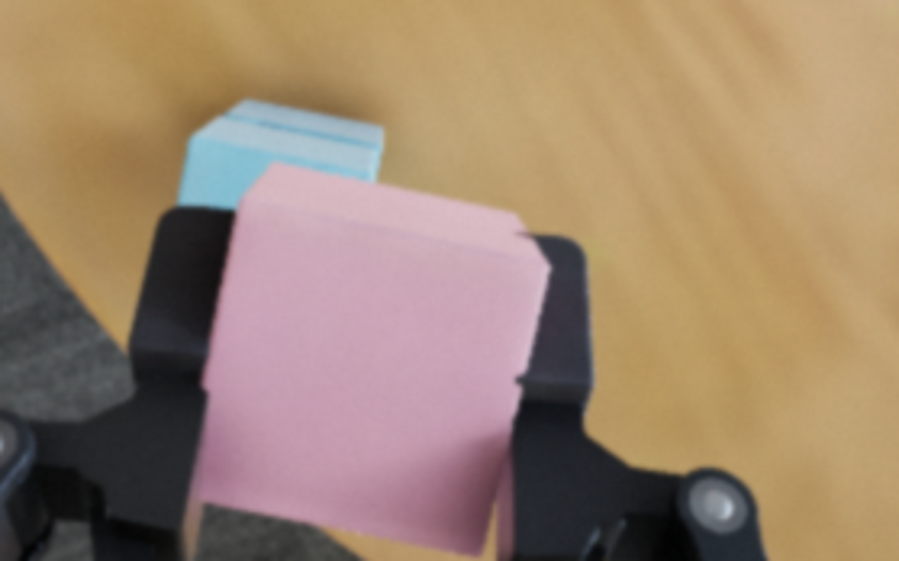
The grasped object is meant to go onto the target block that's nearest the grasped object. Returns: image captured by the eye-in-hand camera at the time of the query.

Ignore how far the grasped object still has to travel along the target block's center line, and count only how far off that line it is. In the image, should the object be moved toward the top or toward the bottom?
Bottom
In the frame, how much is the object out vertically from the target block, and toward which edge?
3 mm, toward the top edge
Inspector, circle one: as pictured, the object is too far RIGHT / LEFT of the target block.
Right
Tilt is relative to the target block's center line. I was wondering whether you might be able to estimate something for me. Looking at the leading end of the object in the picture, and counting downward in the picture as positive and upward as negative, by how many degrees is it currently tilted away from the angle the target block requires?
+2°
